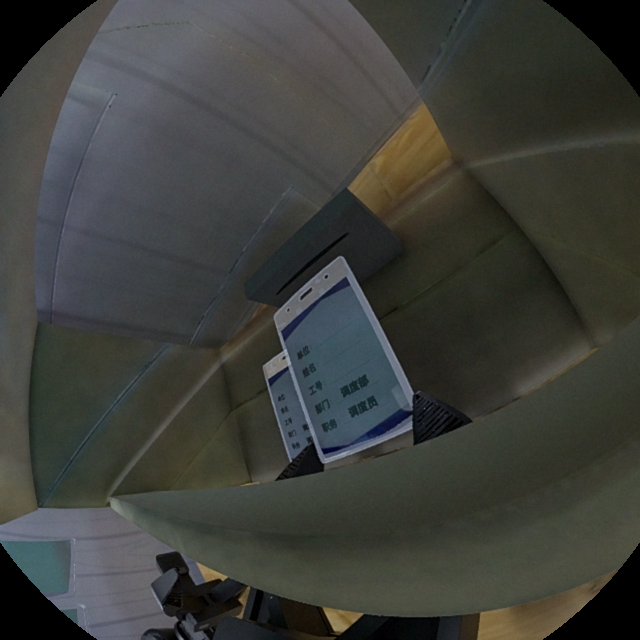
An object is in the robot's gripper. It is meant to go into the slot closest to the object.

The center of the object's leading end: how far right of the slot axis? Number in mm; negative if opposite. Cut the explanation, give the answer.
-8.5
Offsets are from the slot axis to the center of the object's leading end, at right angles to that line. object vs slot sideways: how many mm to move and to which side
8.5 mm, right
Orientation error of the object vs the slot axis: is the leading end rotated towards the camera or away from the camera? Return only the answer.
Away
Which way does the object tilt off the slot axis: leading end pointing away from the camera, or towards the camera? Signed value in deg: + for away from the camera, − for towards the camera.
3.0
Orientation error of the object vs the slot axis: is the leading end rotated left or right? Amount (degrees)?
1.6° left
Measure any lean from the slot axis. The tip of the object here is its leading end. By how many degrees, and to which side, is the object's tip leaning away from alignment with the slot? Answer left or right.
1.6 degrees, left
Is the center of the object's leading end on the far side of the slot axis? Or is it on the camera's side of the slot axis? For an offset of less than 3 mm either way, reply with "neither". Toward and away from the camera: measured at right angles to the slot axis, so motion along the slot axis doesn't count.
Far side
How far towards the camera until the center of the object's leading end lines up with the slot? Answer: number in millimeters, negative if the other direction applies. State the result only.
9.2
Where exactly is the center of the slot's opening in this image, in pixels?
(308, 265)
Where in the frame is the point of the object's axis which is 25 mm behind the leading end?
(314, 314)
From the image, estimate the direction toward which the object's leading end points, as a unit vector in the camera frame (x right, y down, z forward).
[-0.33, -0.81, 0.48]
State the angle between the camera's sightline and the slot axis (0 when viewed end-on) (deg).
52.4
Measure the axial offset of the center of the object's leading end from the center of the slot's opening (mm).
10.3
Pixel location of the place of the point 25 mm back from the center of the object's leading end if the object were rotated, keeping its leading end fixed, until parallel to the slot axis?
(314, 315)
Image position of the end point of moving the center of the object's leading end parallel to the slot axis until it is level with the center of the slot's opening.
(299, 276)
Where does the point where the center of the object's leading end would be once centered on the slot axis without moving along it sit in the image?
(312, 276)
